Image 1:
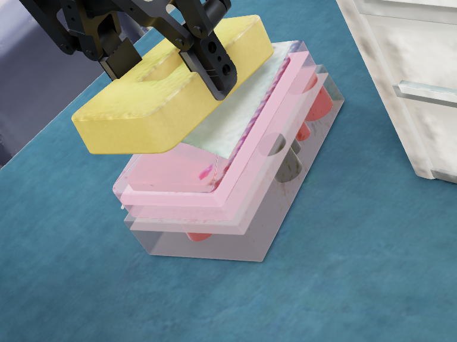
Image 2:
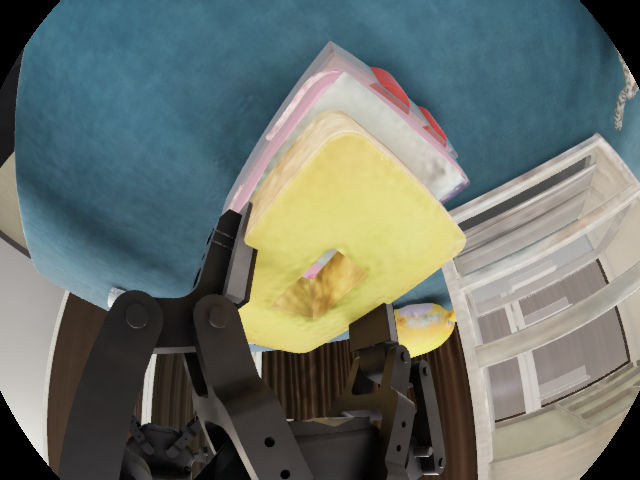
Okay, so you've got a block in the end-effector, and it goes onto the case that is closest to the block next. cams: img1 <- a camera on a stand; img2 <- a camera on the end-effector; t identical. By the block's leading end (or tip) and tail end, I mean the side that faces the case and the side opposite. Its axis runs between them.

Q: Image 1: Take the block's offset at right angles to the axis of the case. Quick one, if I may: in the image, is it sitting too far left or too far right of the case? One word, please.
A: left
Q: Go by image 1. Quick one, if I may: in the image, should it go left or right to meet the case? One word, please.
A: right
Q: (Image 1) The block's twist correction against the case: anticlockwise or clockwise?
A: The twist correction is anticlockwise.
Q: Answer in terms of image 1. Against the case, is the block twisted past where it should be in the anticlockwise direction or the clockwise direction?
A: clockwise
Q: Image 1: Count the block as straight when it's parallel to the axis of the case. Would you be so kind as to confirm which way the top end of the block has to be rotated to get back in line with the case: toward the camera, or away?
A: Toward
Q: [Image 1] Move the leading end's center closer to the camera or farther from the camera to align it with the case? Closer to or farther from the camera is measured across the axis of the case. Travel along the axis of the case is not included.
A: closer
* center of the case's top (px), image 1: (206, 114)
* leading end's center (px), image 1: (184, 101)
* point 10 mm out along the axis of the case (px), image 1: (198, 102)
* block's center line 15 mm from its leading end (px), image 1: (173, 79)
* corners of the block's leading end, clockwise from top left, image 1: (85, 155), (196, 58), (280, 49), (168, 154)
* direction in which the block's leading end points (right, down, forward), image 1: [0.40, 0.82, 0.42]
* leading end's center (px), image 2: (309, 250)
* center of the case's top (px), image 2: (323, 226)
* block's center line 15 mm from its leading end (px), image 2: (312, 276)
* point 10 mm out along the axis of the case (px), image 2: (324, 243)
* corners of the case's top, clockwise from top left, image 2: (340, 65), (472, 185), (317, 289), (211, 260)
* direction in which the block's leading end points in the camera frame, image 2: [-0.11, -0.68, 0.73]
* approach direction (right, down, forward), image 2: [-0.04, -0.81, 0.58]
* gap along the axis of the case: 14.1 mm
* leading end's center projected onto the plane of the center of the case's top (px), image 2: (308, 225)
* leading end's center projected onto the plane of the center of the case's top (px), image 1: (195, 118)
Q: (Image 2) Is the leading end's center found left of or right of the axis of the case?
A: left
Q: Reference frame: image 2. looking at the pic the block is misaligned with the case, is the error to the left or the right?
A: to the left
